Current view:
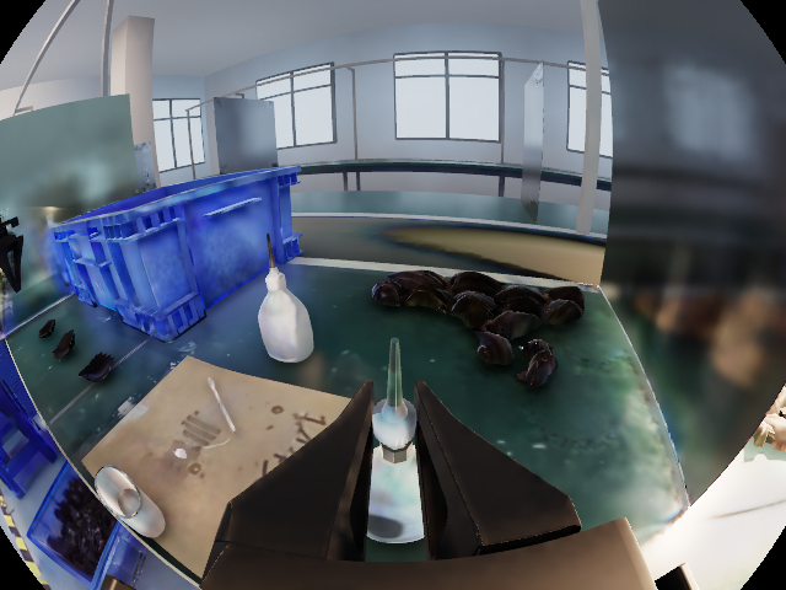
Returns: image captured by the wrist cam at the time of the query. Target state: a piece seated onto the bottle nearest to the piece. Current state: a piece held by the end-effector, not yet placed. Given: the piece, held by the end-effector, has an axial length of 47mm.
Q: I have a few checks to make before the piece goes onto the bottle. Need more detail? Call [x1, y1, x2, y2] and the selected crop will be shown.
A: [340, 280, 510, 450]
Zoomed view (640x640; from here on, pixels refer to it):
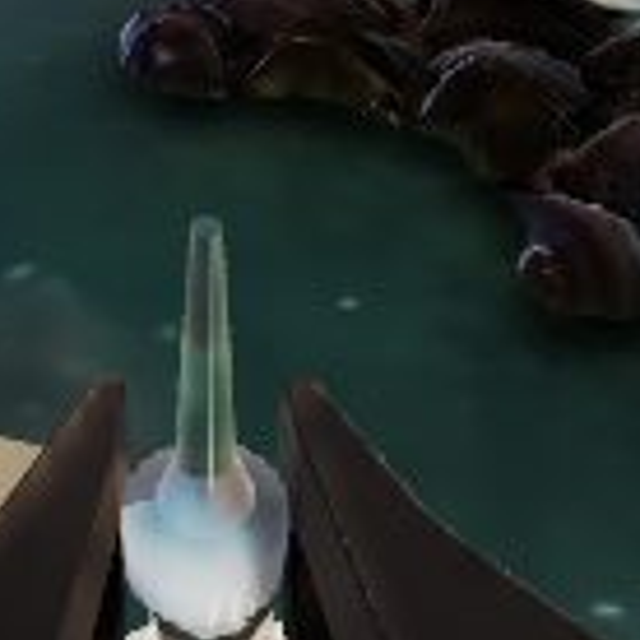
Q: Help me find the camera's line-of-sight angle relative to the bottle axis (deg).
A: 36
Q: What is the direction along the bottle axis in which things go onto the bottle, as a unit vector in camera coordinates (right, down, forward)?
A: [0.02, 0.89, 0.46]
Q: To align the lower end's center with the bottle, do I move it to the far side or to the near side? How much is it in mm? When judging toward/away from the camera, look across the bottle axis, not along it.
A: 3 mm to the near side
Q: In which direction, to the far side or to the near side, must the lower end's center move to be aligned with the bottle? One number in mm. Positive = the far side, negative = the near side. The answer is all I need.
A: -3
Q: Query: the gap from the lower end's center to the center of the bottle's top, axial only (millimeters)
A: 3
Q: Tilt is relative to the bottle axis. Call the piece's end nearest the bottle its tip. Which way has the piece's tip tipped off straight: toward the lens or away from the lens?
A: Away from the lens, by 9°.
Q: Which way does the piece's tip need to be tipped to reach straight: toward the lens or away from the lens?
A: Toward the lens, by 9°.
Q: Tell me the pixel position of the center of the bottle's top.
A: (210,601)
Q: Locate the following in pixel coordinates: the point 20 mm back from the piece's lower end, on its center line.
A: (205,445)
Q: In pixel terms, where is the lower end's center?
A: (204,558)
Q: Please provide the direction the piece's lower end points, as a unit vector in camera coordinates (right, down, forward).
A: [0.00, 0.81, 0.59]
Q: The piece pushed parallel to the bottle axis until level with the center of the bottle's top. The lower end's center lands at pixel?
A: (205,576)
